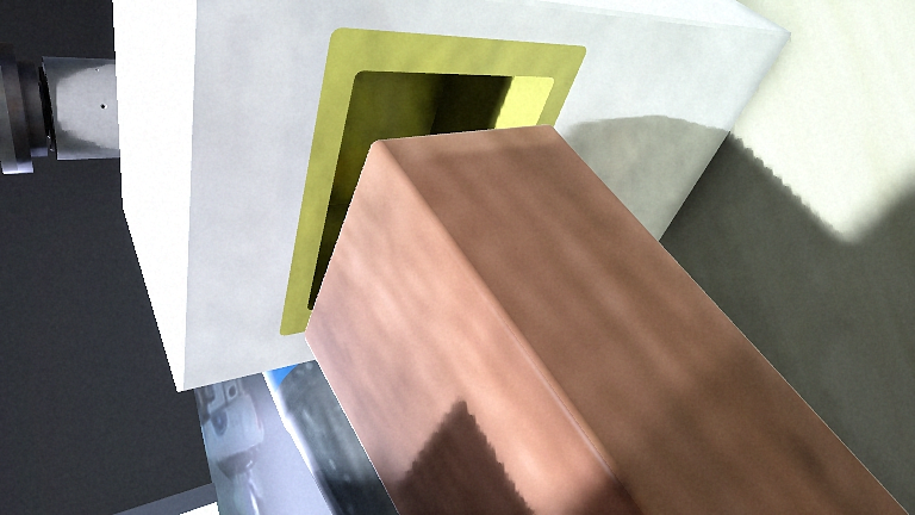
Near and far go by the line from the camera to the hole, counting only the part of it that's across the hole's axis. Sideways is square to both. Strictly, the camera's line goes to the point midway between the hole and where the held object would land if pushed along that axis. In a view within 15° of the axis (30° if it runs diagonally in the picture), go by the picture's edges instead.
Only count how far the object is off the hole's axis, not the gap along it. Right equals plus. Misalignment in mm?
-3.9 mm

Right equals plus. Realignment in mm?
3.9 mm

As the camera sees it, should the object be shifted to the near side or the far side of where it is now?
the far side

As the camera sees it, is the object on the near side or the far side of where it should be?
the near side

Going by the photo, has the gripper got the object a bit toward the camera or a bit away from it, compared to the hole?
A bit toward the camera, 4.9 mm.

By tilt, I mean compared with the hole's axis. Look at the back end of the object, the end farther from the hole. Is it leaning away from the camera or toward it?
Away

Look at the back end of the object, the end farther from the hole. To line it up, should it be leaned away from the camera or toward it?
Toward it
